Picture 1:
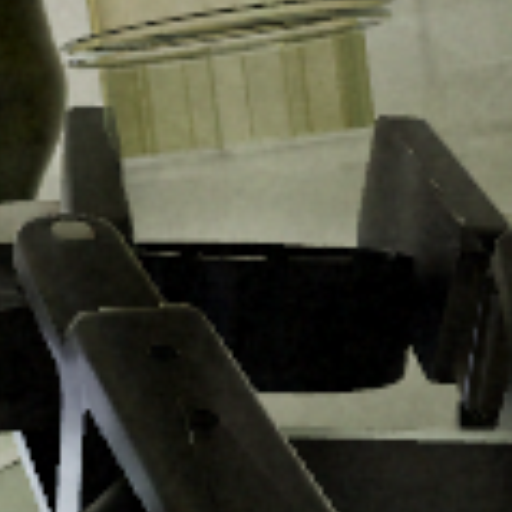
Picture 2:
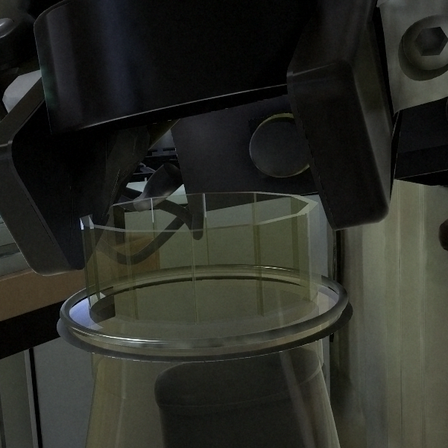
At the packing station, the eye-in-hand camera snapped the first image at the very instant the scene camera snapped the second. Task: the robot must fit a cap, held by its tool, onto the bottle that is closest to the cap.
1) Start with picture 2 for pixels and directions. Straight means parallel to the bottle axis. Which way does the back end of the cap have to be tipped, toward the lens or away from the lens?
Toward the lens
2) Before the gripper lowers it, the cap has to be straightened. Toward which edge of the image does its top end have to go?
Right
